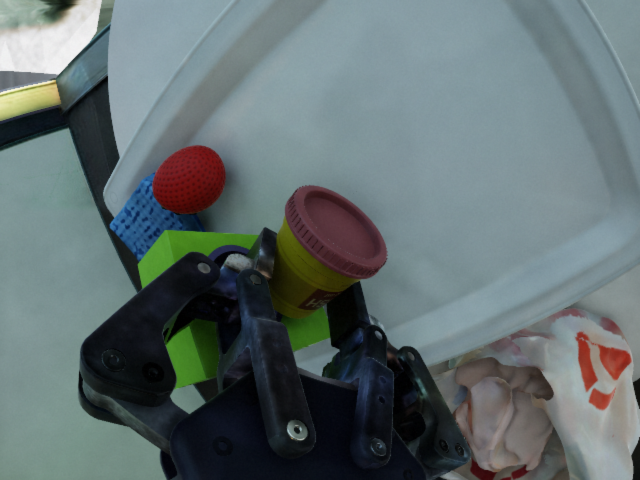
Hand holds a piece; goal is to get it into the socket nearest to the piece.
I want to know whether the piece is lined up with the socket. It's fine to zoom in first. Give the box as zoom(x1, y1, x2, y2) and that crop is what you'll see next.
zoom(100, 110, 400, 410)
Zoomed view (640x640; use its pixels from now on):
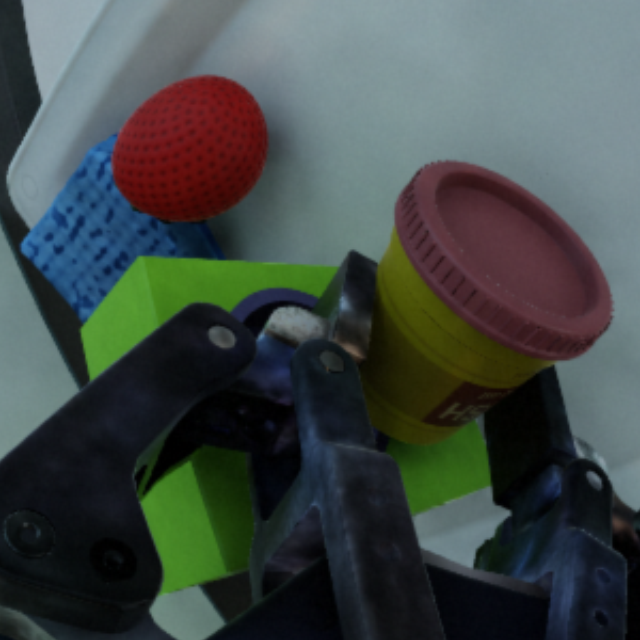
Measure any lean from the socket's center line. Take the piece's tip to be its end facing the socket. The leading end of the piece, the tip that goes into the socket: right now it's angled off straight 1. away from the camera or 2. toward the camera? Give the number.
1
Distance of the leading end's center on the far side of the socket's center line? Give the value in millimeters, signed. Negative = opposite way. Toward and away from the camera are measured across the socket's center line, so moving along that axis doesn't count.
+20.2
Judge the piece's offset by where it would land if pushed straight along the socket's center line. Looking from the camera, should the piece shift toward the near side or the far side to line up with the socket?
Near side
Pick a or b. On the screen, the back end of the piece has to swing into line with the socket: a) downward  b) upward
a
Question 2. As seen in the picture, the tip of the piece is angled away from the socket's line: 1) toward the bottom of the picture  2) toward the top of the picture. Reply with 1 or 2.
1
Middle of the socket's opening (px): (311, 383)
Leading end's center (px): (400, 383)
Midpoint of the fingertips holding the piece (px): (437, 324)
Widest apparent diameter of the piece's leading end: 148 px
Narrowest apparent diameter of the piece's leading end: 96 px
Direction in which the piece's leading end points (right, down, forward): [-0.55, 0.67, 0.51]
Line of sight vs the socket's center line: 44 degrees
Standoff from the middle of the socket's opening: 6.2 mm
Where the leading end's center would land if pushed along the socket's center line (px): (384, 392)
